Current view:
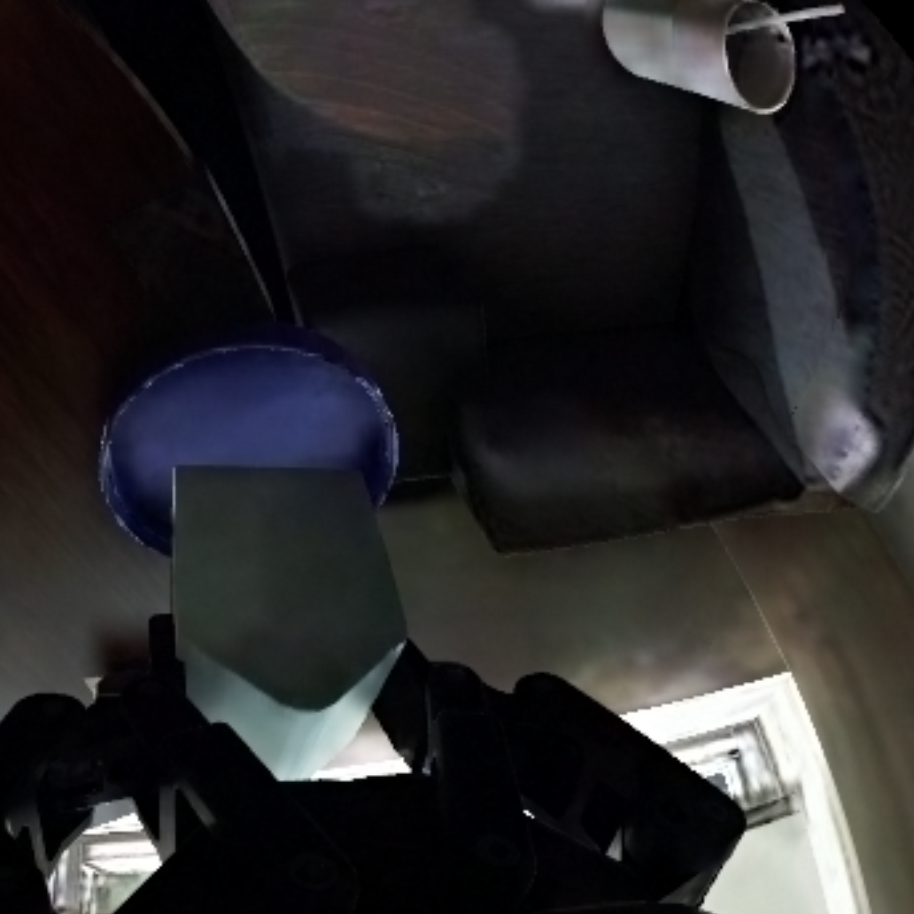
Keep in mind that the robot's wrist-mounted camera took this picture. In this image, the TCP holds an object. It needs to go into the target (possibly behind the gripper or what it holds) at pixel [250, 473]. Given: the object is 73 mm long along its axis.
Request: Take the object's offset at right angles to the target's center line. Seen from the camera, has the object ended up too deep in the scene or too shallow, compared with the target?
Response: Too deep
